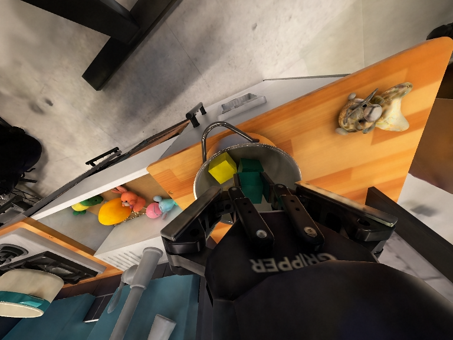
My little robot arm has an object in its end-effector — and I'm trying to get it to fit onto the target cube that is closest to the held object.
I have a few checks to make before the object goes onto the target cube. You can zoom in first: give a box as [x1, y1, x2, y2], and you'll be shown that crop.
[200, 140, 300, 240]
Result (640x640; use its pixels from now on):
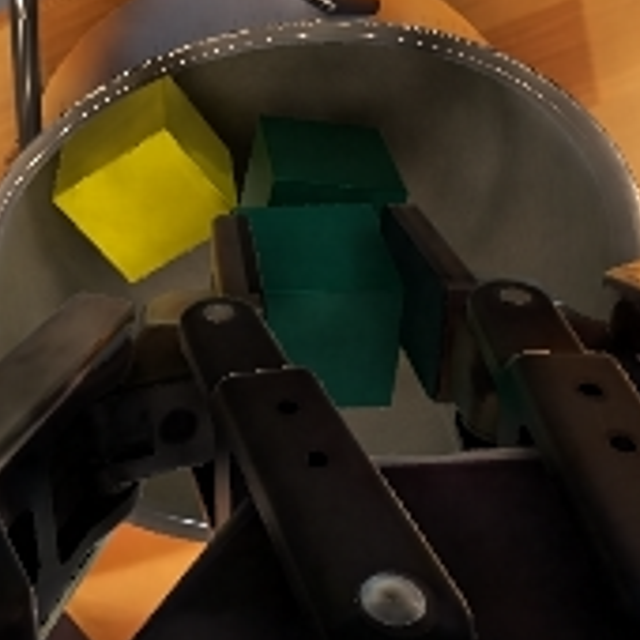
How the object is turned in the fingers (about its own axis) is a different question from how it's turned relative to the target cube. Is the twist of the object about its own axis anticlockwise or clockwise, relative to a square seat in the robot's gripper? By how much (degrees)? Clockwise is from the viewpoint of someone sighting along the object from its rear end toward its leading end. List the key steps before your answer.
Across its leading end, its midline runs from (229, 264) to (364, 259)
Square in the fingers, that would run from (229, 265) to (364, 259)
So it's rolled about 1° clockwise
So: 1° clockwise
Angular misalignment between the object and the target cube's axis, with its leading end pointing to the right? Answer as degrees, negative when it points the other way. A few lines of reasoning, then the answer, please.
Leading end at (296, 262)
20 mm back along its center line: (314, 322)
If it were straight, that would be at (311, 325)
The difference has a component of 3.4 px to the right
At about 5.15 px/mm, that's 3.4 / 5.15 = 0.7 mm
Its rear end leans asin(0.7 / 20) = 2° that way, so its leading end points to the left
So: -2
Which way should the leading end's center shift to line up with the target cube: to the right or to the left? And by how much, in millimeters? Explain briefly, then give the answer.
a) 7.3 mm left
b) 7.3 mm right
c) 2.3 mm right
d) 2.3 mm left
Leading end at (296, 262), target cube at (326, 241)
Gap along the axis ≈ 4.4 mm
Pushed straight on, it lands at (293, 250)
Its miss has a component of 33.8 px to the left
Scale that way ≈ 4.61 px/mm
Offset = 33.8 / 4.61 = 7.3 mm
So: b
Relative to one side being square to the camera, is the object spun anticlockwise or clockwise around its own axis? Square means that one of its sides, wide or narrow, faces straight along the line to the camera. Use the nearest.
Clockwise
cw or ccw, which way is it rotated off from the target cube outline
ccw
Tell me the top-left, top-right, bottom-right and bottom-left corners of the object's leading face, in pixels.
(230, 207), (371, 201), (357, 313), (227, 318)
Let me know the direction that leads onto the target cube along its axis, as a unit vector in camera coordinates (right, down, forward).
[-0.02, -0.54, 0.84]
